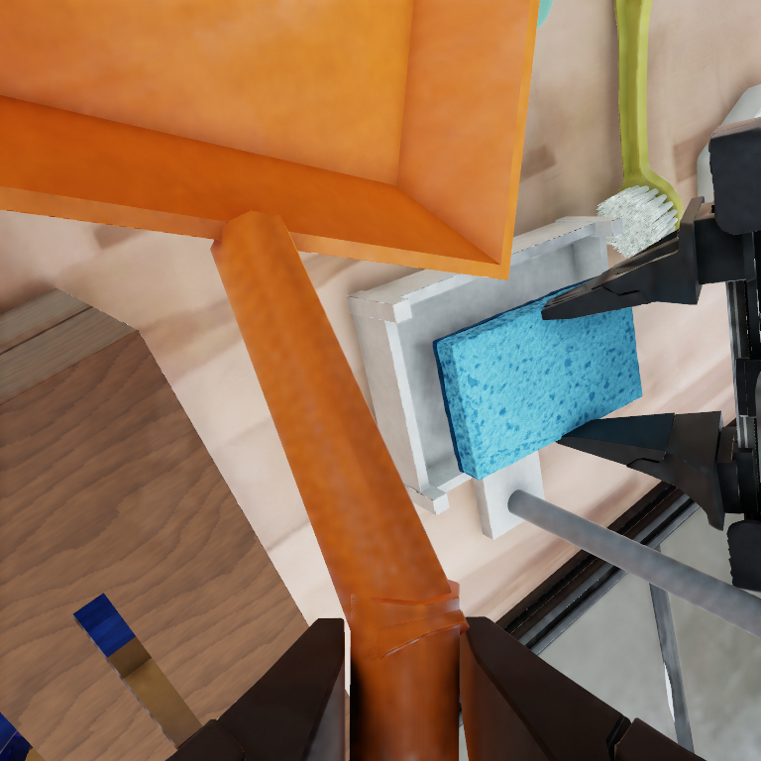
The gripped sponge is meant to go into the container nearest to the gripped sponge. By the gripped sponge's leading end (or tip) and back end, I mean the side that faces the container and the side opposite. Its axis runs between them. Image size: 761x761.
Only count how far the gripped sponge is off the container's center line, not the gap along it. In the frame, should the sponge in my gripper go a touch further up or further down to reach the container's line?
up
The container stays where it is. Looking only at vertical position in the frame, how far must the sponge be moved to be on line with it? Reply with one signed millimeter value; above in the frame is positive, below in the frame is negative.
+3.9 mm
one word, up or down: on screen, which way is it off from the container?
down
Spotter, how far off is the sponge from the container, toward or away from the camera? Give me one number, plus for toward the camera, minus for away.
-3.3 mm
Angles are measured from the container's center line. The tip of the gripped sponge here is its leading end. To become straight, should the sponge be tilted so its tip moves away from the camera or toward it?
It should be tilted so its tip moves toward the camera.
